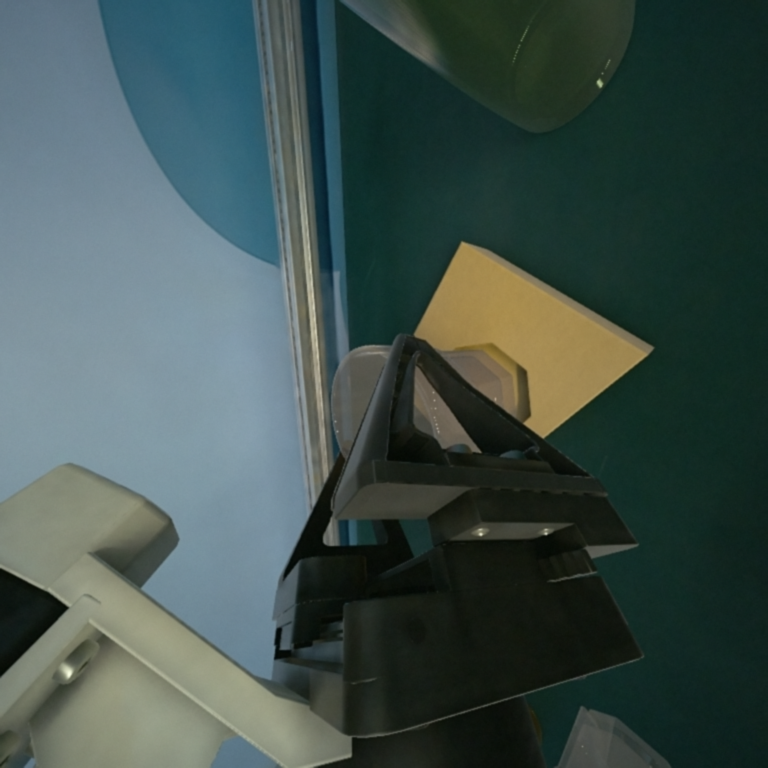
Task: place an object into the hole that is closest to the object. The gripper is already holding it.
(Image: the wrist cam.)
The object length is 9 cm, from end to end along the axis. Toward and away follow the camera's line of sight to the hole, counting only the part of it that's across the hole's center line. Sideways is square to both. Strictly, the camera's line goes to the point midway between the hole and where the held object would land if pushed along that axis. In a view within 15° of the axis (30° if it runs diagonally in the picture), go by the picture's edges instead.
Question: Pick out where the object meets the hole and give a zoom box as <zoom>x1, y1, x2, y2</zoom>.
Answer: <zoom>330, 270, 560, 500</zoom>
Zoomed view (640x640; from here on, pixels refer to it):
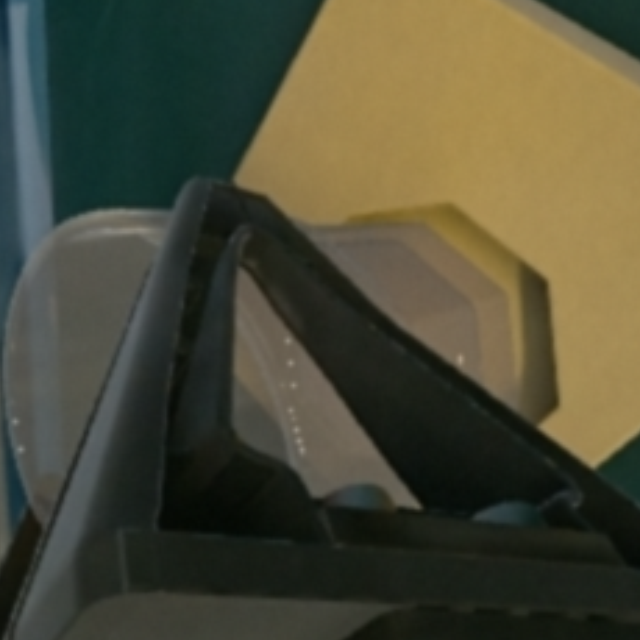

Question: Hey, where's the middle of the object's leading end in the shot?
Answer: (392, 346)

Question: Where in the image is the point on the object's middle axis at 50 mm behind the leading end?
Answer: (266, 392)

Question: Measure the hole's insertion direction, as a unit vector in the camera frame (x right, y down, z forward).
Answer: [0.75, -0.18, 0.64]

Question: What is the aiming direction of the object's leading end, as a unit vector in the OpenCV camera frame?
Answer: [0.76, -0.17, 0.63]

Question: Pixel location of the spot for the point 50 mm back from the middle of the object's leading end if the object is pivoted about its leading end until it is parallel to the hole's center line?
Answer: (268, 393)

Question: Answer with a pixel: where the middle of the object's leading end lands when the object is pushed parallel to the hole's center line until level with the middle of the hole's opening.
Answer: (397, 344)

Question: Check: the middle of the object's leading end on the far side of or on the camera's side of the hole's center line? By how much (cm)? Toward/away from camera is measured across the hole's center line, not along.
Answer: Far side, 0.38 cm
